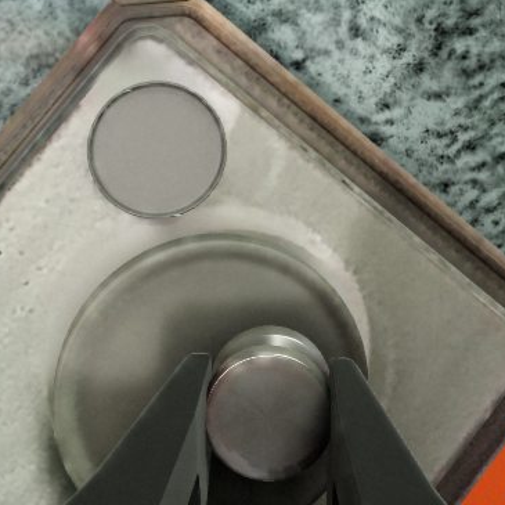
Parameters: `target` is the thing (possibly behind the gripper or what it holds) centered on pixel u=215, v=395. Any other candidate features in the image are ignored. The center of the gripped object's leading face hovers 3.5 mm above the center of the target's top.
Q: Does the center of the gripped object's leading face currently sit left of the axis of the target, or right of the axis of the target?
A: right
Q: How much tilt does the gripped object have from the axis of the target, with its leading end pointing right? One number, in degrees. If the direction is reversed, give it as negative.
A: 11
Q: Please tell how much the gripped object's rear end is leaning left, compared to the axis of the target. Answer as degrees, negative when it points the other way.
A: 11
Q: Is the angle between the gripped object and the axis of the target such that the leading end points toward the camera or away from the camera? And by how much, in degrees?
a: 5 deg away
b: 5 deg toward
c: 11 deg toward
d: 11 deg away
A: a
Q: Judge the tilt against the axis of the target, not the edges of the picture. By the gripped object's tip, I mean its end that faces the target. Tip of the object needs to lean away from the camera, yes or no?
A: No
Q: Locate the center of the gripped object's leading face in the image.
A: [270, 383]
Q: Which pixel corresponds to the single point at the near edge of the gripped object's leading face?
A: [252, 327]
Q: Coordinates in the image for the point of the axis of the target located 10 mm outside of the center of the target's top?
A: [224, 427]
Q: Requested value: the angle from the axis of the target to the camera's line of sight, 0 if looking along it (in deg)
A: 25 deg
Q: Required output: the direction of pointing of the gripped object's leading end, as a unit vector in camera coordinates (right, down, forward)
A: [0.02, -0.05, 1.00]
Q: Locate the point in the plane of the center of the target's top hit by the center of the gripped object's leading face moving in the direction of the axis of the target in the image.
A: [266, 373]
